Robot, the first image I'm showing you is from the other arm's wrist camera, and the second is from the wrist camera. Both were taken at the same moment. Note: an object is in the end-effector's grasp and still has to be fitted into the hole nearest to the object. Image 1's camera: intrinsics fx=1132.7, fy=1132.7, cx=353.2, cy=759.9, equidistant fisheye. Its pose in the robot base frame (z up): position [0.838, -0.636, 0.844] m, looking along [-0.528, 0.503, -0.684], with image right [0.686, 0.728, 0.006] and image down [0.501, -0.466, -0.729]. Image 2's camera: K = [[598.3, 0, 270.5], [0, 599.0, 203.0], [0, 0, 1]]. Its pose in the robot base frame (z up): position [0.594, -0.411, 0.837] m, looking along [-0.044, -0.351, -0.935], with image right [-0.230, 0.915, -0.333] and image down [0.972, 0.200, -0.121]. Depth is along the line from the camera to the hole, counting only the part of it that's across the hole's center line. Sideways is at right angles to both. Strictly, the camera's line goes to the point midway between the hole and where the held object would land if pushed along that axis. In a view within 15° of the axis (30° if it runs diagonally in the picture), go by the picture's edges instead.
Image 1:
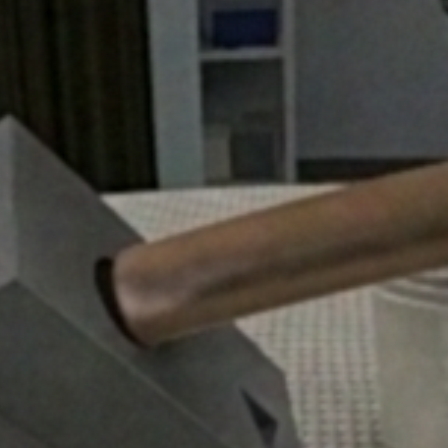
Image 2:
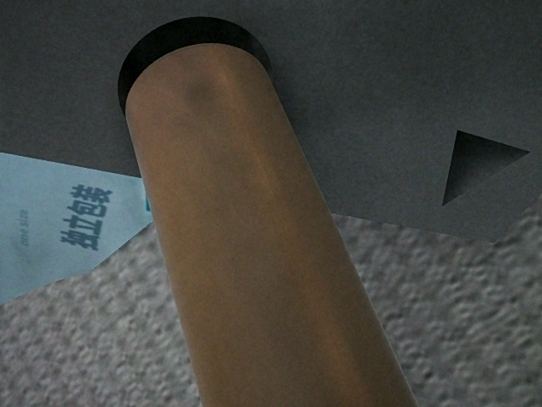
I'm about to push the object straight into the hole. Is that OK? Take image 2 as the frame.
Not yet. Tilt the object's tail end 3° left and 12° to the near side, pivoting on its leading end. Then push it straight in.
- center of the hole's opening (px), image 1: (126, 303)
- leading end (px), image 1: (133, 298)
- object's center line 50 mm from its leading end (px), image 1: (299, 251)
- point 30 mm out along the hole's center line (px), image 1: (214, 254)
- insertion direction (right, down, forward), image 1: [-0.88, 0.31, 0.36]
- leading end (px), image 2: (197, 97)
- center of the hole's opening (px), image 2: (197, 89)
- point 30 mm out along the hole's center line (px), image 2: (226, 189)
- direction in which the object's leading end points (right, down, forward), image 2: [-0.31, -0.79, 0.52]
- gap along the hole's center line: 3 mm
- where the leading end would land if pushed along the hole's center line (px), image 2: (195, 89)
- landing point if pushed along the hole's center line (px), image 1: (125, 303)
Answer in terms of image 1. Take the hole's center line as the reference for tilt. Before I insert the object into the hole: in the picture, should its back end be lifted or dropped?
Lifted
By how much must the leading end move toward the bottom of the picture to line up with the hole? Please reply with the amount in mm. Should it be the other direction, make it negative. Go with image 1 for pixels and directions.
0
